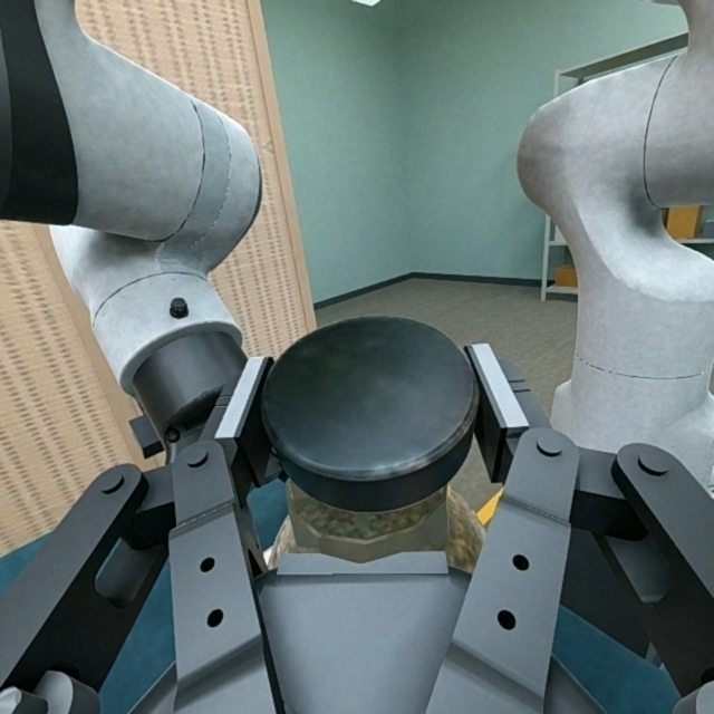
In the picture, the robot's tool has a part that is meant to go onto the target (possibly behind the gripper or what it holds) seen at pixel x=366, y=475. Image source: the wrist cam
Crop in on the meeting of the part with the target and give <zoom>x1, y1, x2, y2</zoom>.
<zoom>150, 310, 510, 670</zoom>
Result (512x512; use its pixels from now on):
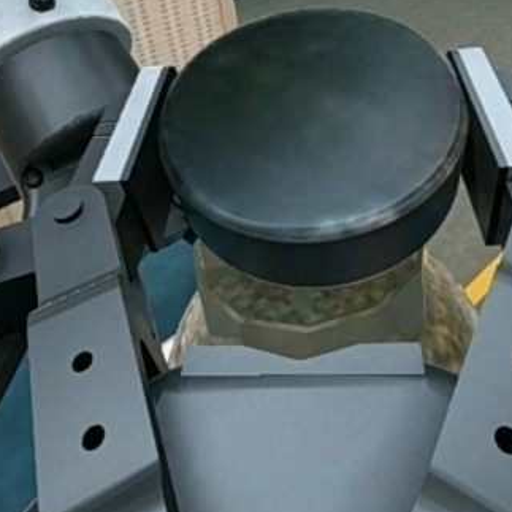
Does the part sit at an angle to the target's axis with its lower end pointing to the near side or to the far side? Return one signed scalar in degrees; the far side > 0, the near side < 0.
20
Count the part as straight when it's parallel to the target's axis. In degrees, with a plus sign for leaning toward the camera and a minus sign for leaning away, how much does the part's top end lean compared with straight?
+20°
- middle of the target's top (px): [307, 234]
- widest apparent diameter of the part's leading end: 279 px
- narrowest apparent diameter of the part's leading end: 226 px
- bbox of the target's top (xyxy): [193, 169, 425, 331]
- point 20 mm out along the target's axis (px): [297, 167]
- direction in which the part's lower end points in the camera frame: [0.11, 0.73, 0.67]
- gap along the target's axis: 22 mm
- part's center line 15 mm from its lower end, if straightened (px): [309, 99]
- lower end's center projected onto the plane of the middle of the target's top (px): [325, 230]
